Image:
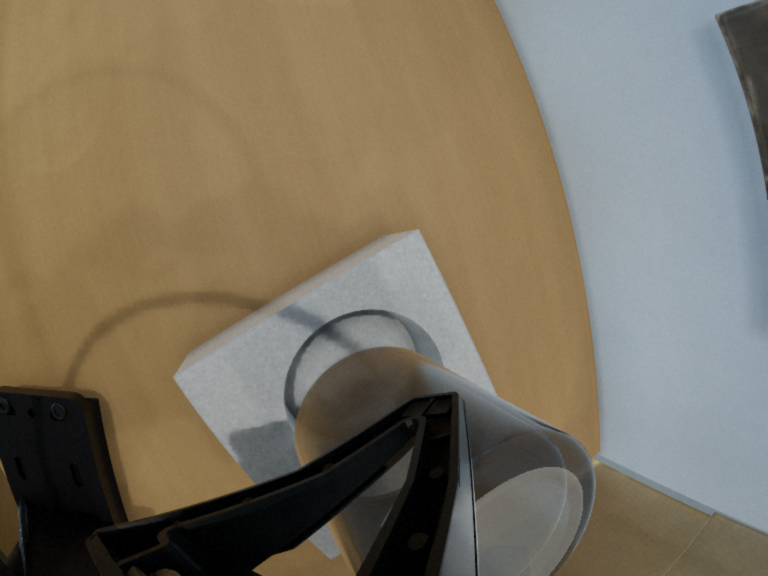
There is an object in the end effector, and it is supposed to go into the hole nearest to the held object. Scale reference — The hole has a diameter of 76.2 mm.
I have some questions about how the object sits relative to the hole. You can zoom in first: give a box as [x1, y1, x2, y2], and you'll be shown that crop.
[260, 196, 640, 576]
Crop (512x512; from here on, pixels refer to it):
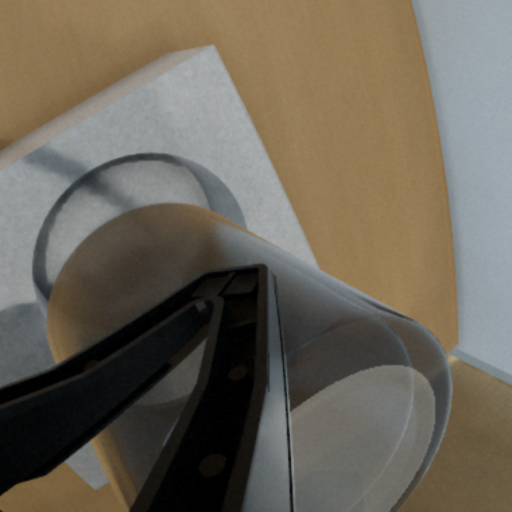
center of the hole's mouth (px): (147, 266)
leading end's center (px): (162, 315)
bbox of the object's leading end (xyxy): [46, 202, 262, 410]
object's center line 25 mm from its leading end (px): (195, 351)
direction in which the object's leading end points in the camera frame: [-0.36, -0.06, 0.93]
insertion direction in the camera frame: [-0.34, -0.06, 0.94]
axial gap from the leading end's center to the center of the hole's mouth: 16 mm
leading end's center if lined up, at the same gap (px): (163, 283)
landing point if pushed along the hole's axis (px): (147, 296)
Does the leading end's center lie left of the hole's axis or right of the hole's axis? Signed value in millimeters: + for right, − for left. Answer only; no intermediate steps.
0
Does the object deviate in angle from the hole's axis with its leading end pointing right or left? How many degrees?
left, 1 deg
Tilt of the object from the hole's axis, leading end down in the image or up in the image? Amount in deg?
0 deg
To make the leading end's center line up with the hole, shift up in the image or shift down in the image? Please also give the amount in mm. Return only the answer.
up, 11 mm
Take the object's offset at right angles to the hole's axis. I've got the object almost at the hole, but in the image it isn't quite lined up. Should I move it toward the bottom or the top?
top
